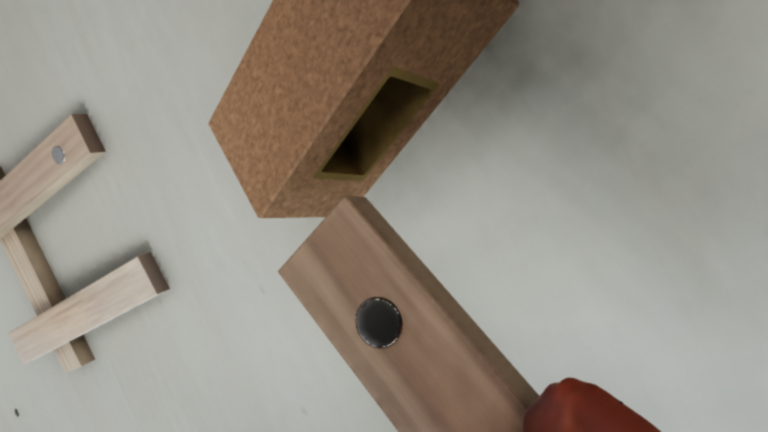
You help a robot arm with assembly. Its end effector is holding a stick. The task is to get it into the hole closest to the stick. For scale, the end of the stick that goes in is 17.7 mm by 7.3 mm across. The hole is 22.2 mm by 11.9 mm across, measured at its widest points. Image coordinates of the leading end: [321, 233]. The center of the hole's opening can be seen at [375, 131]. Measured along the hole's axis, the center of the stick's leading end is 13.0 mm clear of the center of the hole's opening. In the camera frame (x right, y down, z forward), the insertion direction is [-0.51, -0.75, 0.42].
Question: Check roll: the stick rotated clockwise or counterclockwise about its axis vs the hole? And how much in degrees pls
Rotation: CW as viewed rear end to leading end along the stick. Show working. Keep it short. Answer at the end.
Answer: Across its leading end, its midline runs from [288, 268] to [355, 195]
Matched to the hole, that would run from [296, 266] to [349, 195]
So it's rolled about 13° clockwise
Answer: 13 deg clockwise
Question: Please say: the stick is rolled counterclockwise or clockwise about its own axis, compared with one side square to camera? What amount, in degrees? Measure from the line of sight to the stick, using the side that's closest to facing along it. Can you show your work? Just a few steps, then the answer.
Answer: Across its leading end, its midline runs from [288, 268] to [355, 195]
Square to the camera, that would run from [278, 267] to [362, 199]
So it's rolled about 25° counterclockwise
Answer: 25 deg counterclockwise
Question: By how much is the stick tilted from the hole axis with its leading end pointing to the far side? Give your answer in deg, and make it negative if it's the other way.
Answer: -8
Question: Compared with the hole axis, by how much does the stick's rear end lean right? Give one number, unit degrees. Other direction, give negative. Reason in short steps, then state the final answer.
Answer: Leading end at [321, 233]
30 mm back along its center line: [442, 382]
If it were straight, that would be at [419, 398]
The difference has a component of 26.0 px right
At about 7.0 px/mm, that's 26.0 / 7.0 = 3.7 mm
Its rear end leans asin(3.7 / 30) = 7° that way, so its leading end points left
Answer: 7
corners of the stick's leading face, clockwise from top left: [344, 194], [365, 196], [300, 266], [275, 270]
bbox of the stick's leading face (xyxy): [275, 194, 365, 270]
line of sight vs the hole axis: 57 deg
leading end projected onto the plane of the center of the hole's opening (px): [287, 176]
